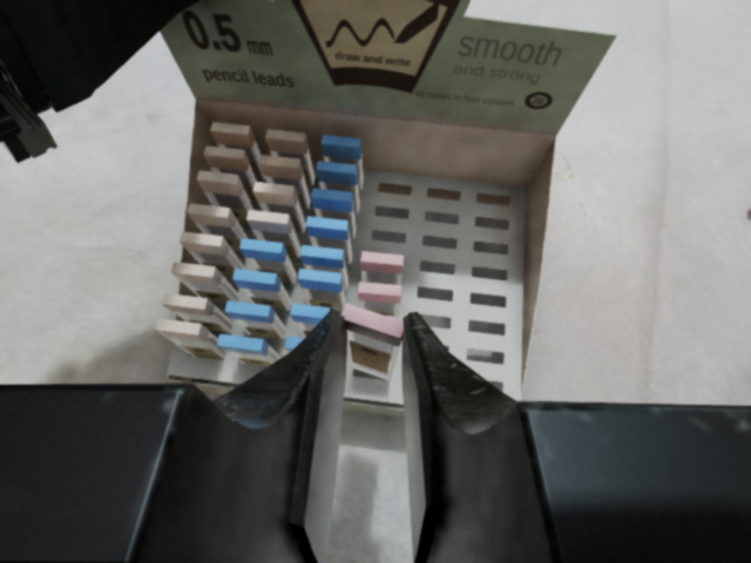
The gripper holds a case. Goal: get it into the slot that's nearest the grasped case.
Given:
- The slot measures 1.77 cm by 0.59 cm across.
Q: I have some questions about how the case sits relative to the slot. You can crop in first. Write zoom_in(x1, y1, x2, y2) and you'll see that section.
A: zoom_in(300, 290, 420, 410)
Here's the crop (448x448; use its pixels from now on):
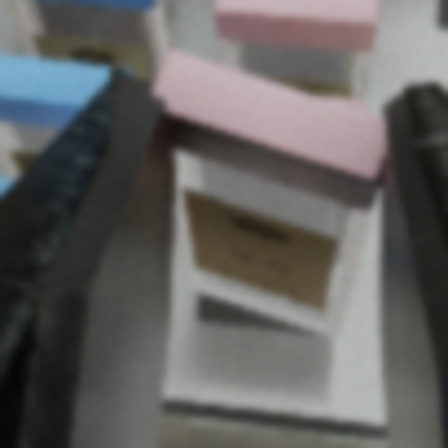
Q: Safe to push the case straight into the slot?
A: No. Turn the case 11.9 degrees anticlockwise, as seen from its rear end. Shift the case 3 mm toward the top of the picture. Then slide it straight in.
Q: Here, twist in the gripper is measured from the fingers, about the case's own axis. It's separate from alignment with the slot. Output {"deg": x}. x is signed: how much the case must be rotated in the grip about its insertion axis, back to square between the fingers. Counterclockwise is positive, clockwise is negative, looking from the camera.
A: {"deg": 17.9}
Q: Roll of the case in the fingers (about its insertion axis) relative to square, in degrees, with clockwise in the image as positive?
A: 17.9°
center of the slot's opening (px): (267, 306)
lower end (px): (266, 291)
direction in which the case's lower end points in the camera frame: [-0.01, 0.34, 0.94]
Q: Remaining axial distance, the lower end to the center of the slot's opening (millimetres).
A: Hard to tell from nearly end-on: probably 23 to 49 mm. A look from the side would settle it.
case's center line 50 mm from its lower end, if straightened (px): (262, 187)
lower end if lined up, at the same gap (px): (266, 263)
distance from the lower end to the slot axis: 3 mm
